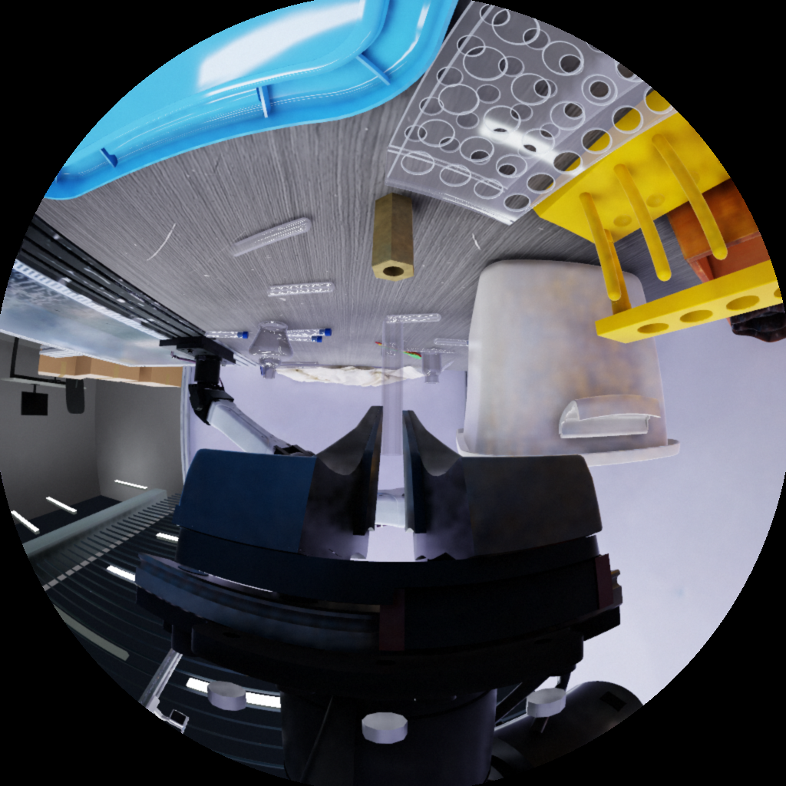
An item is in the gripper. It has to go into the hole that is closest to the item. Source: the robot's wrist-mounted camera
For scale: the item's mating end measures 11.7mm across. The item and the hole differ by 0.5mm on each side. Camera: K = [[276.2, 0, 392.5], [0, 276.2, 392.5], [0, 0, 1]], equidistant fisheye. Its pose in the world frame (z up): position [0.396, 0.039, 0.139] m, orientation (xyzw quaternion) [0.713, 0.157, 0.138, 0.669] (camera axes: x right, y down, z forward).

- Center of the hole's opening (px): (393, 271)
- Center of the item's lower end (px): (393, 315)
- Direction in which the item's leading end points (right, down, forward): [0.01, -0.99, 0.11]
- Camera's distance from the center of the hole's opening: 17.2 cm
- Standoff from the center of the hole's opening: 29 mm
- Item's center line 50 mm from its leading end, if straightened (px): (392, 402)
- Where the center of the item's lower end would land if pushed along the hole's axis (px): (393, 271)
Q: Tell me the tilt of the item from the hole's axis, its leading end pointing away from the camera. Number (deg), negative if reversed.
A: 3
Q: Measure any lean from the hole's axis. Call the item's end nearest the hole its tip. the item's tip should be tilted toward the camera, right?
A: yes
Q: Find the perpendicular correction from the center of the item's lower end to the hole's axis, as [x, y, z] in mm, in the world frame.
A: [-0.4, 0.3, 0.0]
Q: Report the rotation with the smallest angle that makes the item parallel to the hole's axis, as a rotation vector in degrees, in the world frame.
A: [2, 1, 0]
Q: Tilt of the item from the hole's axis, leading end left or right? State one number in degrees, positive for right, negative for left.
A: 0
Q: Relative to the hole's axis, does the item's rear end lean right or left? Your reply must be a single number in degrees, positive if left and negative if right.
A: 0
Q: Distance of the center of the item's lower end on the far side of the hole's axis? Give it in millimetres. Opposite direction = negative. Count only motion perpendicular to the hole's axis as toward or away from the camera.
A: 0
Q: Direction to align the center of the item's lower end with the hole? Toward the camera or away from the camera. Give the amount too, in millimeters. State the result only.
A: 0 mm
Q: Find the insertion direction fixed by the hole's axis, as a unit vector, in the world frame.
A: [0.00, 0.00, -1.00]
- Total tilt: 3°
